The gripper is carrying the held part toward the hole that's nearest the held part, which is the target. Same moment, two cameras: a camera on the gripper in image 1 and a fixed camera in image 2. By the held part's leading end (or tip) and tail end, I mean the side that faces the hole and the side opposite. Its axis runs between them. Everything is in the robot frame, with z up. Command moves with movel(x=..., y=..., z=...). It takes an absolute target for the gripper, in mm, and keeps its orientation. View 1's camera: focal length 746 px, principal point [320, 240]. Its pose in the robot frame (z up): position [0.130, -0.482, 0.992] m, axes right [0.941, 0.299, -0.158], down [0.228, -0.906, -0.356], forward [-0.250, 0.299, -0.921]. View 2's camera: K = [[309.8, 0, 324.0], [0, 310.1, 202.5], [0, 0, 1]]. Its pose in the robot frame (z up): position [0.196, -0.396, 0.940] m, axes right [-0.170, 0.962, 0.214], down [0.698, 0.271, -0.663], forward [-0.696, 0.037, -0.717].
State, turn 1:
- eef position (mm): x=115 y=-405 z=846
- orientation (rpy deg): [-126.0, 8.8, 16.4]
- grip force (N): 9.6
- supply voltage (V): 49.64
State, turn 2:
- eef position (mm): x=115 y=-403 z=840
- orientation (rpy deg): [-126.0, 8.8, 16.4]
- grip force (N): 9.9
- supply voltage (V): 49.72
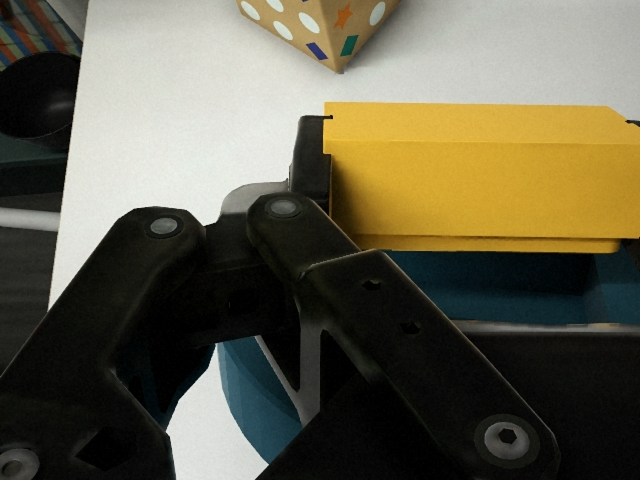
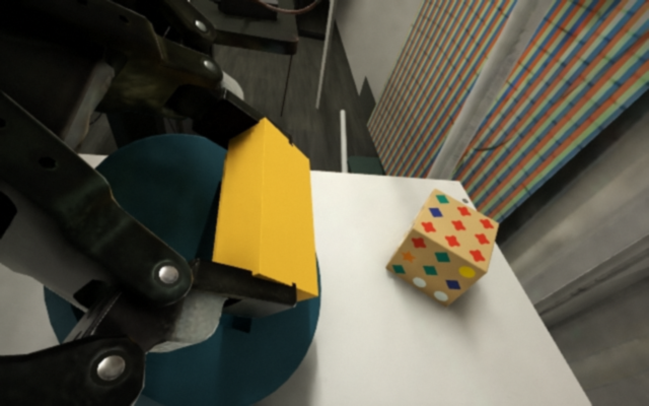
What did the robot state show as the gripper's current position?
x=115 y=-403 z=840
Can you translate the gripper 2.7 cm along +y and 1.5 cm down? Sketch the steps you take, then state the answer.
Now at x=115 y=-403 z=840
Move by x=0 y=27 z=-15
x: 115 + 0 = 115
y: -403 + 27 = -376
z: 840 - 15 = 825
Answer: movel(x=115, y=-376, z=825)
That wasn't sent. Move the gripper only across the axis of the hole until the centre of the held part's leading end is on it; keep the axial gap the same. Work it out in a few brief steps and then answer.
Now at x=115 y=-403 z=840
Move by x=-1 y=8 z=-6
x: 115 - 1 = 114
y: -403 + 8 = -395
z: 840 - 6 = 834
Answer: movel(x=114, y=-395, z=834)
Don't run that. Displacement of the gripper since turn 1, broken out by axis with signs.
x=0 y=2 z=-6
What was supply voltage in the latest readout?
49.72 V
